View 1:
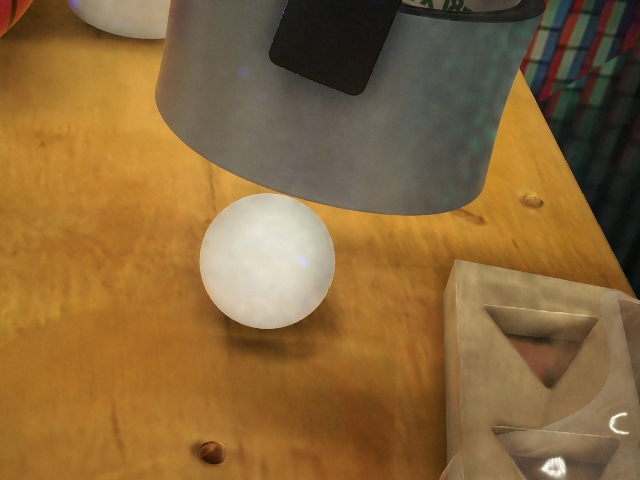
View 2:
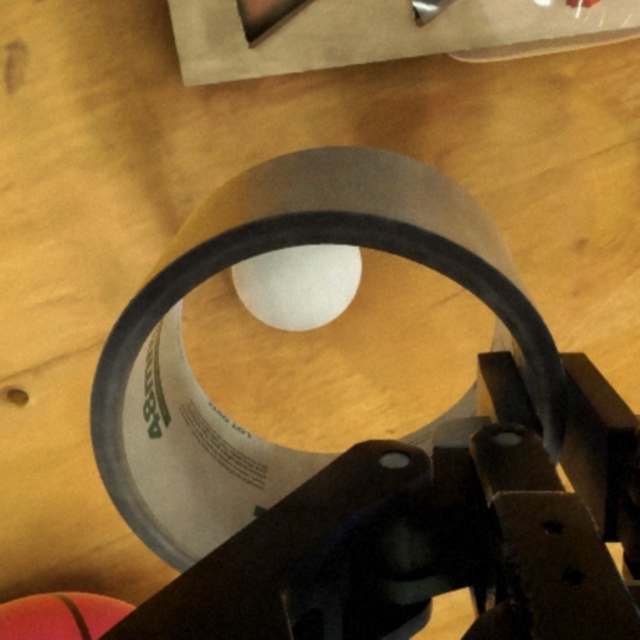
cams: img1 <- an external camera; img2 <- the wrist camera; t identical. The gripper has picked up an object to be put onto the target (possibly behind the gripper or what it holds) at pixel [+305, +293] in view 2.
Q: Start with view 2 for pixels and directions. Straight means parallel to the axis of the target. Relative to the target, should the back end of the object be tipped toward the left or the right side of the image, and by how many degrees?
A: Toward the right side, 11.2 degrees
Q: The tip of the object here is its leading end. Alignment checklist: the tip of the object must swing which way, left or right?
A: left
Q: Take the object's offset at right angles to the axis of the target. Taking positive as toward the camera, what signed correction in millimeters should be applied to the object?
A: -7 mm
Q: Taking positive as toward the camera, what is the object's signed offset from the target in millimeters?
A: +7 mm
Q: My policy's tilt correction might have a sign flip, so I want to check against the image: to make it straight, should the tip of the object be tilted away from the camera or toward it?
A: The tip should be tilted toward the camera.
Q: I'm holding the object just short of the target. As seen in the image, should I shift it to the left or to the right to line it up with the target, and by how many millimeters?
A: To the left, 6 mm
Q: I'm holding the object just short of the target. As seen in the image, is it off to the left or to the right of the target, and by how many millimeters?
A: To the right, 6 mm
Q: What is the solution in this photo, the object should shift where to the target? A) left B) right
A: A
